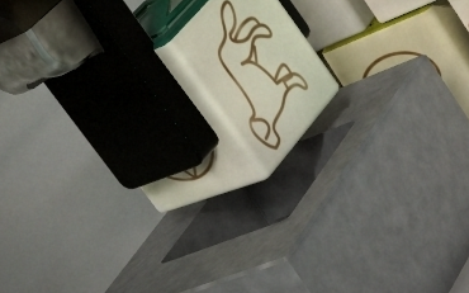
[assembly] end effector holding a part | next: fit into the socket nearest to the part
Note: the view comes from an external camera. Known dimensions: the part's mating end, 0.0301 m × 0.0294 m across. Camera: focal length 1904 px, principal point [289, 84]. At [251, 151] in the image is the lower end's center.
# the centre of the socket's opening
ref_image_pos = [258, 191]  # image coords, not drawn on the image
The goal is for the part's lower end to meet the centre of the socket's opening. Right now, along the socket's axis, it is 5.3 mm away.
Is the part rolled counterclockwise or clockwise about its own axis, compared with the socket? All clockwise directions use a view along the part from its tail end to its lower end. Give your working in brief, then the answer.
Across its lower end, its midline runs from [212, 199] to [288, 106]
Matched to the socket, that would run from [217, 197] to [283, 108]
So it's rolled about 5° clockwise
Answer: clockwise

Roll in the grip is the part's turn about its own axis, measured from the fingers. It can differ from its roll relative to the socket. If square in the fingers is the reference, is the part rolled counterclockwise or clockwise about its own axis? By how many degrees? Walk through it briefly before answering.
Across its lower end, its midline runs from [212, 199] to [288, 106]
Square in the fingers, that would run from [212, 199] to [288, 106]
So it's rolled about 0°
Answer: 0 deg

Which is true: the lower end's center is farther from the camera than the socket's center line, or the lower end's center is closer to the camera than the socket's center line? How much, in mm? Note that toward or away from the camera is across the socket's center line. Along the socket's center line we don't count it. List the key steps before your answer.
Lower end at [251, 151], socket at [258, 191]
Gap along the axis ≈ 5.3 mm
Pushed straight in, it lands at [267, 174]
Its miss has a component of 9.1 px farther from the camera
Scale that way ≈ 1.62 px/mm
Offset = 9.1 / 1.62 = 5.6 mm
Answer: farther, 5.6 mm

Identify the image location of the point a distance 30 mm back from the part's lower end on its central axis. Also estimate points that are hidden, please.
[158, 21]

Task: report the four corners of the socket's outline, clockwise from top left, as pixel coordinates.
[232, 167], [357, 119], [288, 218], [158, 265]

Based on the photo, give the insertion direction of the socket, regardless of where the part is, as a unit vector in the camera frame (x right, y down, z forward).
[0.55, 0.79, 0.26]

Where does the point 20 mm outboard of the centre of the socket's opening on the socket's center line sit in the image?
[196, 105]

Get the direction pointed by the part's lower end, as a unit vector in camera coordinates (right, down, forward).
[0.55, 0.79, 0.27]

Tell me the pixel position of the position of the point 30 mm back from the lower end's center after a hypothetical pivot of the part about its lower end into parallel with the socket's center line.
[159, 21]

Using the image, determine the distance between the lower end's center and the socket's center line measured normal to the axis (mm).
6.5 mm
